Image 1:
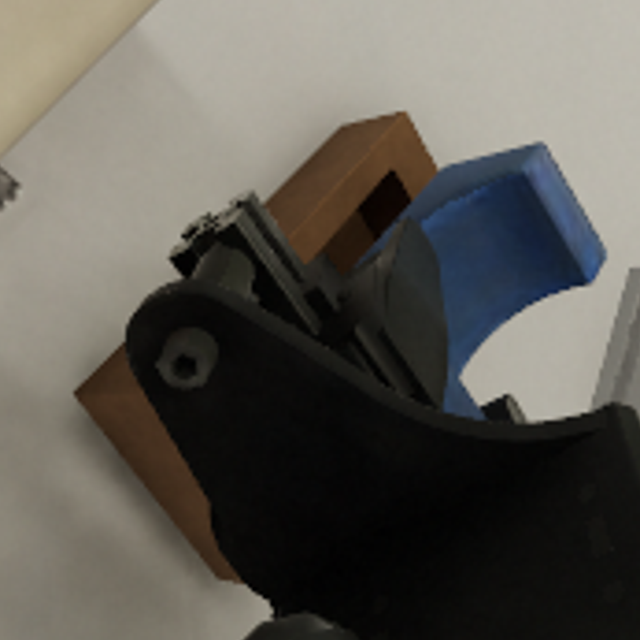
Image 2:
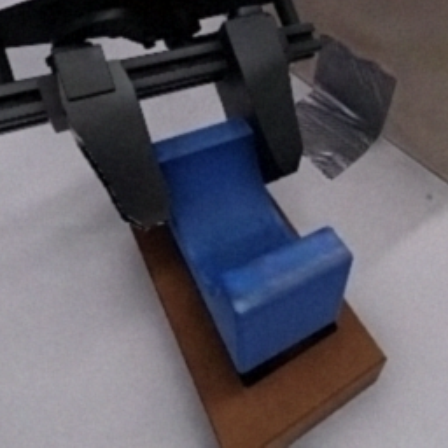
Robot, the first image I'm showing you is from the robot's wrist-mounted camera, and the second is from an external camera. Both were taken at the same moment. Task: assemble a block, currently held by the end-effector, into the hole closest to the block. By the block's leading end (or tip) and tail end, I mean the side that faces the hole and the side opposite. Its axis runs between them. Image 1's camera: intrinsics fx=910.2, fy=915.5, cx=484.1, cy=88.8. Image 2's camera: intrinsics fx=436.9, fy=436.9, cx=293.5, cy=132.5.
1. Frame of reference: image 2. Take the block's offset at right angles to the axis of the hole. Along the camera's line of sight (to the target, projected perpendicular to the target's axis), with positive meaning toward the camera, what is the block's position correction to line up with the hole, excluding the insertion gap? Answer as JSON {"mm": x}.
{"mm": -2}

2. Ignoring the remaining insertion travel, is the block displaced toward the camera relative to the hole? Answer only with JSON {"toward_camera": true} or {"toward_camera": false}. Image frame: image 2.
{"toward_camera": true}

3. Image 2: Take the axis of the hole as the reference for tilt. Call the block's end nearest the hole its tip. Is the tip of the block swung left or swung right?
It's swung left.

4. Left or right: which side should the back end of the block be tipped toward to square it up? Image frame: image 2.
Left

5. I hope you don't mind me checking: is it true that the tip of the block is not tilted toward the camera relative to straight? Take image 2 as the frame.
No

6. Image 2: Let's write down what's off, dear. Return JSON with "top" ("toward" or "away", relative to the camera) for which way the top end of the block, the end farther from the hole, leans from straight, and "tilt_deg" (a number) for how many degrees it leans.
{"top": "away", "tilt_deg": 5}

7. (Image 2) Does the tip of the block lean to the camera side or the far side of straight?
It leans to the camera side, by 5°.
